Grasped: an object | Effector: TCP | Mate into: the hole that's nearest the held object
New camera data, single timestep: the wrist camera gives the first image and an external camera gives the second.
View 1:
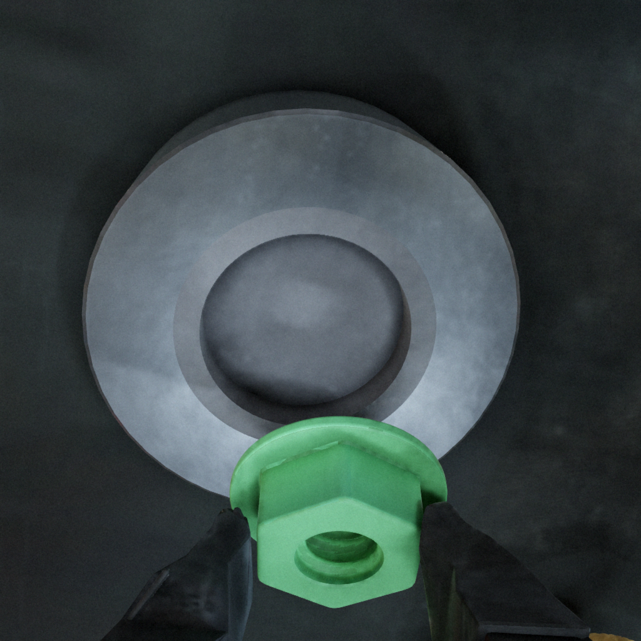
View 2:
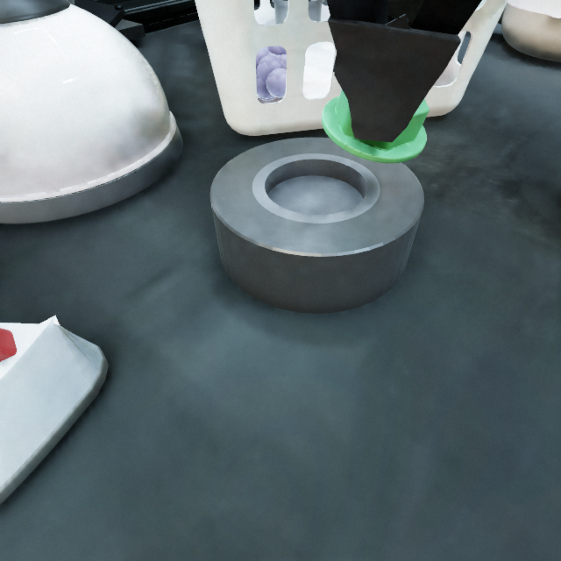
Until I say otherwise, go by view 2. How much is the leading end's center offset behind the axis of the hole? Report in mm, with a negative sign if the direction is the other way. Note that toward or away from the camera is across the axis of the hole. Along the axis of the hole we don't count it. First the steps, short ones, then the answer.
View 2: leading end at (372,129), hole at (315,184)
View 1: leading end at (337,490), hole at (306,335)
Let g be the gap along the axis, d the offset away from view 2's camera, and s the offset to the right in view 2
s ≈ 17.5 mm
In view 2 it looks 17.9 mm out along the axis: 0.85 g + 0.52 d - 0.04 s = 17.9
In view 1 it looks 1.6 mm across the axis (right is positive): 0.99 d + 0.12 s = 1.6
Solving: g = 22.2 mm, d = -0.5 mm
So: -0.5
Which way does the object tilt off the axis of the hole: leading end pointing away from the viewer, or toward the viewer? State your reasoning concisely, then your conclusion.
Leading end at (372,129)
10 mm back along its center line: (384,100)
If it were straight, that would be at (377,97)
The difference has a component of 1.7 px toward the viewer
At about 1.27 px/mm, that's 1.7 / 1.27 = 1.3 mm
Its tail end leans asin(1.3 / 10) = 7° that way, so its leading end points away from the viewer
So: Away
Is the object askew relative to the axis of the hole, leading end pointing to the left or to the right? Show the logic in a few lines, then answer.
Leading end at (372,129)
10 mm back along its center line: (384,100)
If it were straight, that would be at (377,97)
The difference has a component of 6.3 px to the right
At about 3.36 px/mm, that's 6.3 / 3.36 = 1.9 mm
Its tail end leans asin(1.9 / 10) = 11° that way, so its leading end points to the left
So: Left
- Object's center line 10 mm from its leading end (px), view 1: (338,544)
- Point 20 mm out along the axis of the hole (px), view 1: (314,392)
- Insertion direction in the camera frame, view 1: [-0.08, -0.41, 0.91]
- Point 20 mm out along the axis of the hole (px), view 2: (318,131)
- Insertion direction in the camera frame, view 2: [0.02, 0.69, 0.72]
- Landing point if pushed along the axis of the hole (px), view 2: (363,188)
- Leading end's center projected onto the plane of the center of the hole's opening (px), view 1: (326,416)
